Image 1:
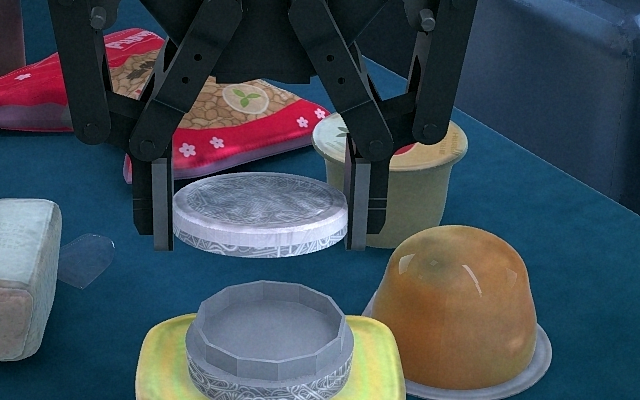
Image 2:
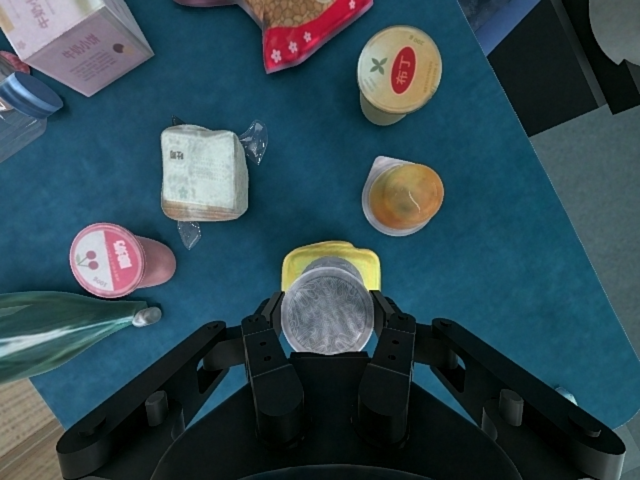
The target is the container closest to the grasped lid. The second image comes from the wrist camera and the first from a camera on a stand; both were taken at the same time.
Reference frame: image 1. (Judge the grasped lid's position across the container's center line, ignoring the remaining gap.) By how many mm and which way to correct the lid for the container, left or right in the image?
4.0 mm right
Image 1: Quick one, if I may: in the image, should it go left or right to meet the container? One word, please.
right
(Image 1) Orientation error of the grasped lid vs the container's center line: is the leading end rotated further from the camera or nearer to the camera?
nearer
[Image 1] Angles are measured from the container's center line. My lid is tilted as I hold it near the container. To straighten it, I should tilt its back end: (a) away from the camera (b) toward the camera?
b
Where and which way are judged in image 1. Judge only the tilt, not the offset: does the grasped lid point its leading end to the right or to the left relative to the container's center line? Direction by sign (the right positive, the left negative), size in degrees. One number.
0.0
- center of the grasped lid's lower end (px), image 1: [260, 225]
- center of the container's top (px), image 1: [270, 319]
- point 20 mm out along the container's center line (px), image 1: [270, 272]
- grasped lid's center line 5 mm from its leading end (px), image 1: [260, 211]
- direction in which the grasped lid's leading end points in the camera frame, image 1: [-0.02, 0.94, 0.33]
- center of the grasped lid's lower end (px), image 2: [327, 311]
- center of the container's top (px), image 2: [331, 292]
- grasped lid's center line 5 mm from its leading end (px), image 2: [327, 313]
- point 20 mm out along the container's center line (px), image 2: [332, 300]
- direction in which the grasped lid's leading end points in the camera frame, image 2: [0.02, 0.07, 1.00]
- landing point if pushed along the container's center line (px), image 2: [326, 292]
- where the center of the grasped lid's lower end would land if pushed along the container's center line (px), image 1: [259, 319]
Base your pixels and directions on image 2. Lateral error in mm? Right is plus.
-4.0 mm
